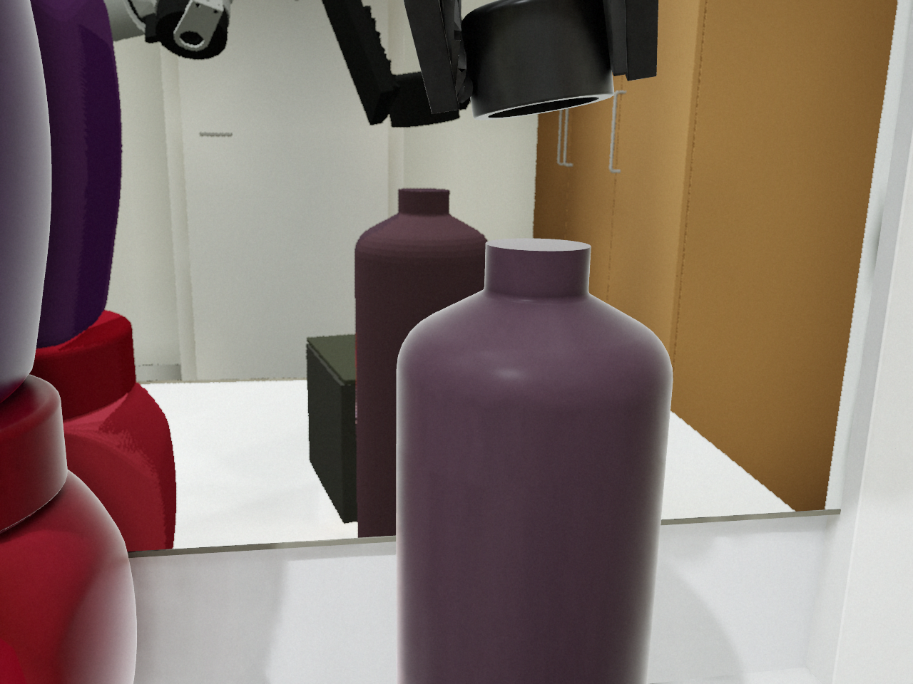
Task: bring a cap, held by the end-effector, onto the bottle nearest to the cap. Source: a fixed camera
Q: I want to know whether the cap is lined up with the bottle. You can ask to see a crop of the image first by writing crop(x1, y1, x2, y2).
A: crop(370, 0, 750, 380)
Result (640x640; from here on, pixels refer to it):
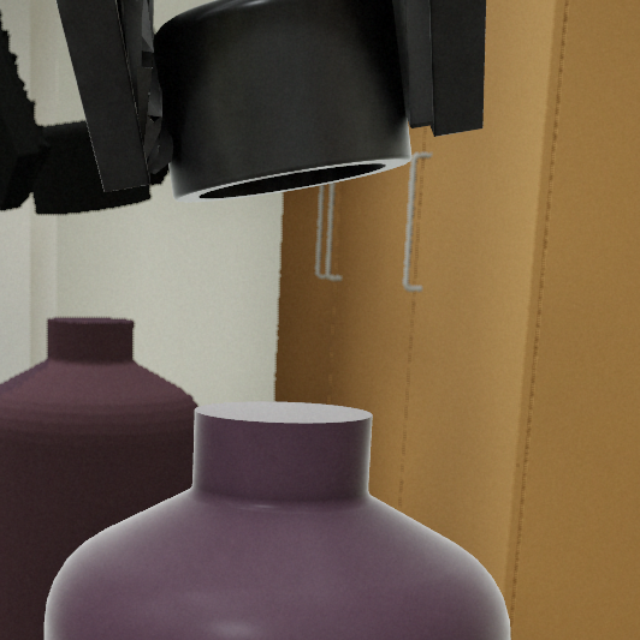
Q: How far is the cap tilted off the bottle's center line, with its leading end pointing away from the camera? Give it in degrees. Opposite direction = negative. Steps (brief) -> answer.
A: If it were straight, the cap would be seen about 92° from end-on
It's seen about 94° from end-on
Its top leans 94 - 92 = 2° farther from the camera, so its leading end points closer to the camera
Answer: -2
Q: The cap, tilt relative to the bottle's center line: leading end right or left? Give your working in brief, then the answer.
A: Leading end at [291, 181]
20 mm back along its center line: [272, 35]
If it were straight, that would be at [297, 32]
The difference has a component of 25.4 px left
At about 7.2 px/mm, that's 25.4 / 7.2 = 3.5 mm
Its top leans asin(3.5 / 20) = 10° that way, so its leading end points right
Answer: right
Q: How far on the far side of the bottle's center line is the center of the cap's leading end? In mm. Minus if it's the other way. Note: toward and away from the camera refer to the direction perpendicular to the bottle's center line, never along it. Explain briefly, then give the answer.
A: Leading end at [291, 181], bottle at [283, 411]
Gap along the axis ≈ 32.7 mm
Pushed straight on, it lands at [282, 410]
Its miss has a component of 1.3 px farther from the camera
Scale that way ≈ 0.79 px/mm
Offset = 1.3 / 0.79 = 1.6 mm
Answer: +1.6
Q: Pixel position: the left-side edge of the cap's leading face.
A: [174, 201]
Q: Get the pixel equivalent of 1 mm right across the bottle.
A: 6.8
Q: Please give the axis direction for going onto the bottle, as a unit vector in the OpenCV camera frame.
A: [-0.02, 0.97, 0.24]
